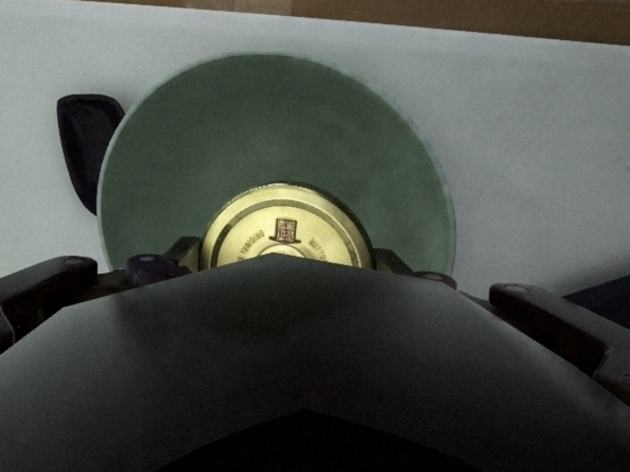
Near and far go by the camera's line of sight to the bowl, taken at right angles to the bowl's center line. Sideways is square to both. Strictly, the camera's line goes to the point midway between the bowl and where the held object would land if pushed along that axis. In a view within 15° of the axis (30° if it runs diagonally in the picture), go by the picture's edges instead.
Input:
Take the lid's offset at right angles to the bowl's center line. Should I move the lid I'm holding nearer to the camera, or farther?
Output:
I should move it nearer.
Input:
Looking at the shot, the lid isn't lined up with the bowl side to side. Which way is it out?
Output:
Right
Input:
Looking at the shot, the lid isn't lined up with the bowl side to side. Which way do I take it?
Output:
Left
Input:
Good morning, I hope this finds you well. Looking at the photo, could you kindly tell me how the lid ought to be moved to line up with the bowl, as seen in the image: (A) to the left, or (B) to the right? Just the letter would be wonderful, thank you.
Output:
A
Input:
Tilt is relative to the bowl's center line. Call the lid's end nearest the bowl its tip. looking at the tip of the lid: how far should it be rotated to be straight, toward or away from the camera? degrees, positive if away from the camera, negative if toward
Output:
-11°
